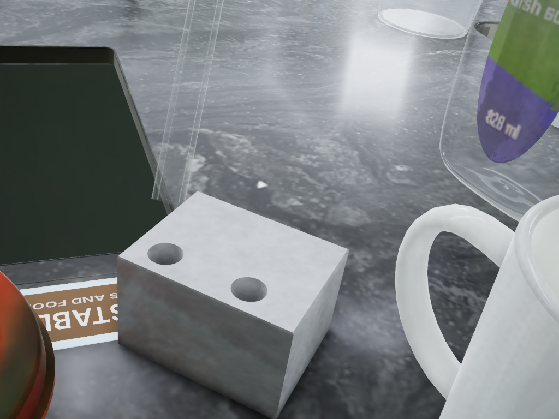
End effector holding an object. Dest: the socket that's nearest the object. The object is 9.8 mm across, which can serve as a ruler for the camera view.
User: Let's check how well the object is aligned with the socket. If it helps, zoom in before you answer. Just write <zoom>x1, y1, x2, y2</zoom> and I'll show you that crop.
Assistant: <zoom>60, 80, 290, 310</zoom>
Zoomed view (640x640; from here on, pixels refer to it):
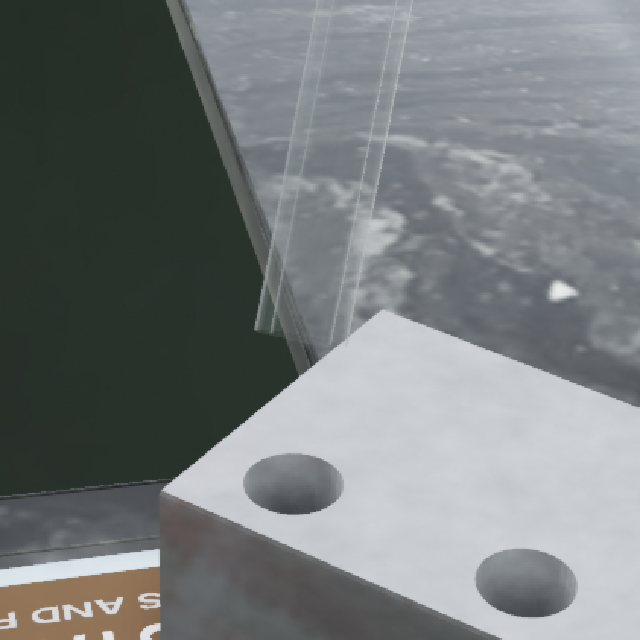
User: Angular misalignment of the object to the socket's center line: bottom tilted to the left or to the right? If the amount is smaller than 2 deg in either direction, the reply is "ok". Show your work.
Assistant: Bottom at (300, 338)
30 mm back along its center line: (353, 62)
If it were straight, that would be at (312, 82)
The difference has a component of 41.5 px to the right
At about 9.95 px/mm, that's 41.5 / 9.95 = 4.2 mm
Its tail end leans asin(4.2 / 30) = 8° that way, so its bottom points to the left
Final answer: Left
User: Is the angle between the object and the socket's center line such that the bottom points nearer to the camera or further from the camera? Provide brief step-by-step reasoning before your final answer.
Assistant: If it were straight, the object would be seen about 56° from end-on
It's seen about 86° from end-on
Its tail end leans 86 - 56 = 30° further from the camera, so its bottom points nearer to the camera
Final answer: Nearer
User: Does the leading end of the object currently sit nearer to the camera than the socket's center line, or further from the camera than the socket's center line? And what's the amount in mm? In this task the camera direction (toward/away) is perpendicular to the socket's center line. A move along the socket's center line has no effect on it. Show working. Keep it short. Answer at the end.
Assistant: Bottom at (300, 338), socket at (293, 483)
Gap along the axis ≈ 19.6 mm
Pushed straight in, it lands at (294, 482)
Its miss has a component of 1.2 px further from the camera
Scale that way ≈ 5.49 px/mm
Offset = 1.2 / 5.49 = 0.2 mm
Final answer: 0.2 mm further
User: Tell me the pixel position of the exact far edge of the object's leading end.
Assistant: (297, 334)
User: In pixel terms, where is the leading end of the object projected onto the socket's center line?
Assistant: (300, 339)
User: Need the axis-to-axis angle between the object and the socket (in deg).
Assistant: 30
